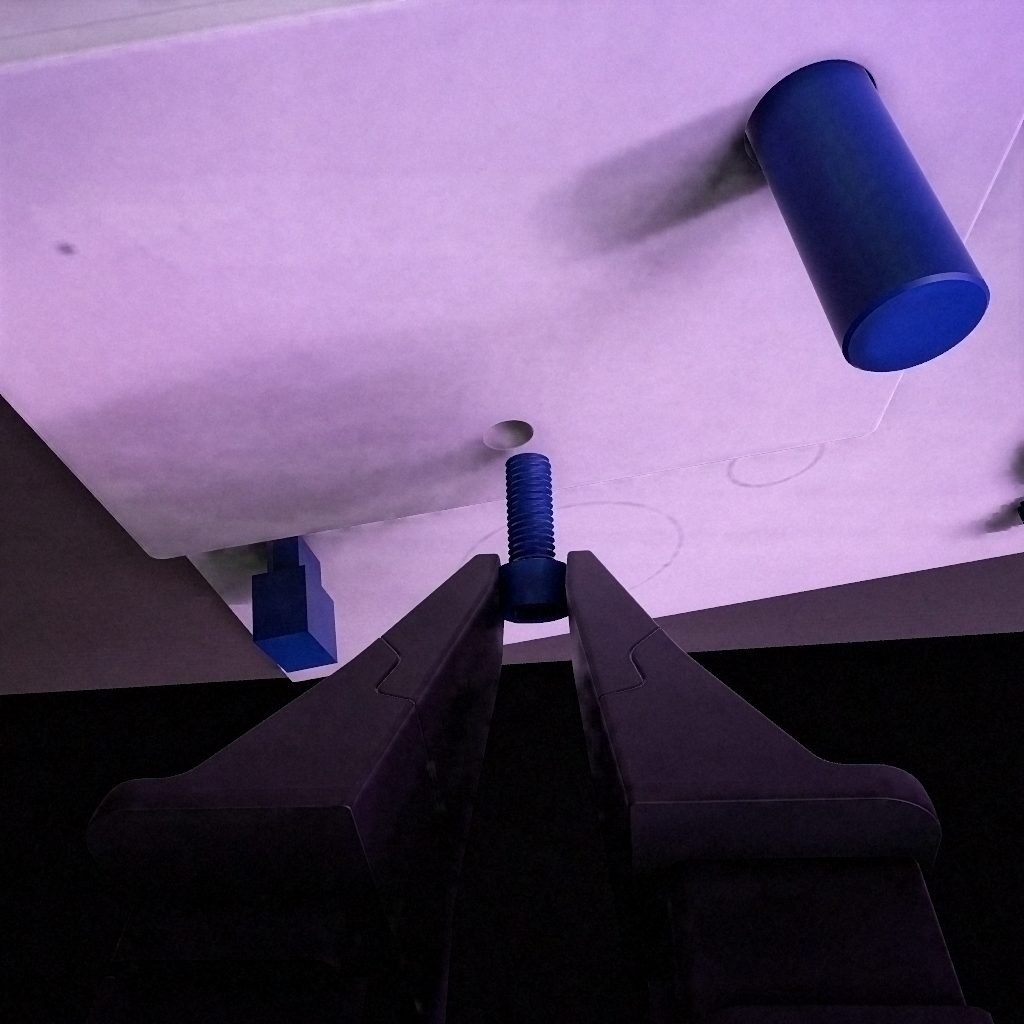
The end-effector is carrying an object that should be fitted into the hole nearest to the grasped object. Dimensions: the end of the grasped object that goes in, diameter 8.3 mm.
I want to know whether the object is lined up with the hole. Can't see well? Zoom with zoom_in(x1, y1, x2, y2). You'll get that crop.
zoom_in(380, 360, 700, 680)
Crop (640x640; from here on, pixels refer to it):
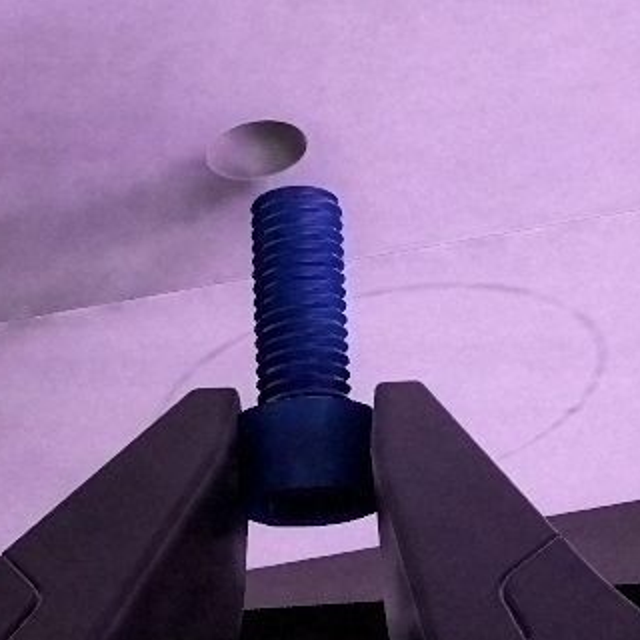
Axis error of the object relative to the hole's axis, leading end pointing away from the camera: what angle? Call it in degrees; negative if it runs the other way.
-8
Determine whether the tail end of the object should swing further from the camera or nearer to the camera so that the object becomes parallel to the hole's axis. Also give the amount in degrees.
nearer, 8°
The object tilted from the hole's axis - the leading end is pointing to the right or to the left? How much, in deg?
right, 7°
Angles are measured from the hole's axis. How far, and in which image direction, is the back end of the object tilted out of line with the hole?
7° to the left
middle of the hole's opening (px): (257, 151)
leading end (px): (296, 204)
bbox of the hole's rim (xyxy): [208, 122, 305, 179]
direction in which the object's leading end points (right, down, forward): [-0.04, -0.93, 0.37]
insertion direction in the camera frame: [-0.16, -0.85, 0.50]
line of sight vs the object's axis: 65°
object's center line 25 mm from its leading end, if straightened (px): (346, 454)
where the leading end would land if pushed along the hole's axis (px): (284, 146)
